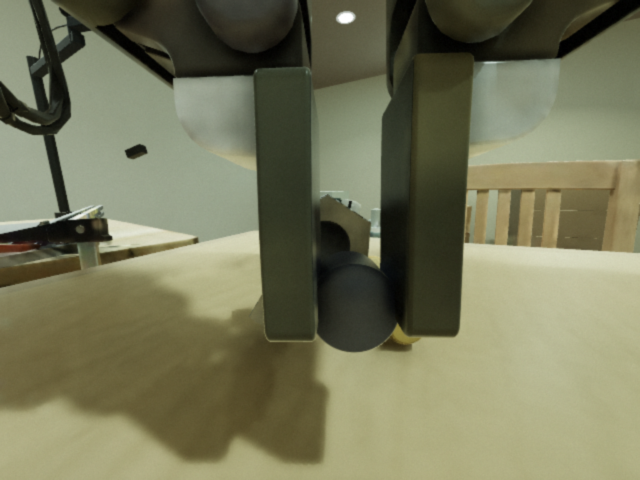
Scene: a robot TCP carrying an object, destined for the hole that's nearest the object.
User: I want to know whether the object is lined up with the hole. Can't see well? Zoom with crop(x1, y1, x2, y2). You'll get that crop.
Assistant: crop(260, 210, 410, 360)
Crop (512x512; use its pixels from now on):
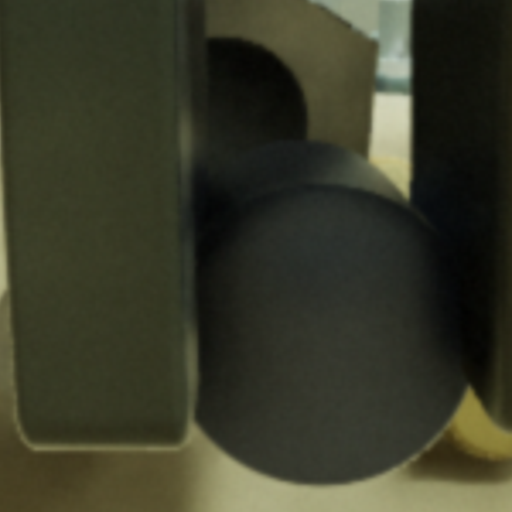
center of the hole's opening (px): [221, 122]
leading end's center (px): [298, 258]
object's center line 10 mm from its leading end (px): [313, 310]
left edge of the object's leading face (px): [178, 257]
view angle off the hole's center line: 12 deg
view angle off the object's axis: 17 deg
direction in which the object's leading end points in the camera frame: [0.03, -0.10, 0.99]
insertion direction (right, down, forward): [0.02, -0.19, 0.98]
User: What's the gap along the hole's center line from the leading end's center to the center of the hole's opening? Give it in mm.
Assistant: Can't tell exactly from nearly end-on: probably 21 to 32 mm. A look from the side would help.
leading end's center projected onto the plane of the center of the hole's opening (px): [272, 152]
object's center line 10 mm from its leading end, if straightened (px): [315, 326]
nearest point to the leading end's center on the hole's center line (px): [222, 214]
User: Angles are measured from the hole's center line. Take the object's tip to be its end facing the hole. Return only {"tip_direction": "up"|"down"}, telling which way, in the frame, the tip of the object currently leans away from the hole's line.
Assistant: {"tip_direction": "down"}
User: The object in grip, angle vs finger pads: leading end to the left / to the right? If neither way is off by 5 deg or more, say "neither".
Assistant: neither
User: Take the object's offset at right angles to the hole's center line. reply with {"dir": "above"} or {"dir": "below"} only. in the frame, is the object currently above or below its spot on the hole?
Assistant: {"dir": "below"}
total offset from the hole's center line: 5.8 mm
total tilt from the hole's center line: 5 deg
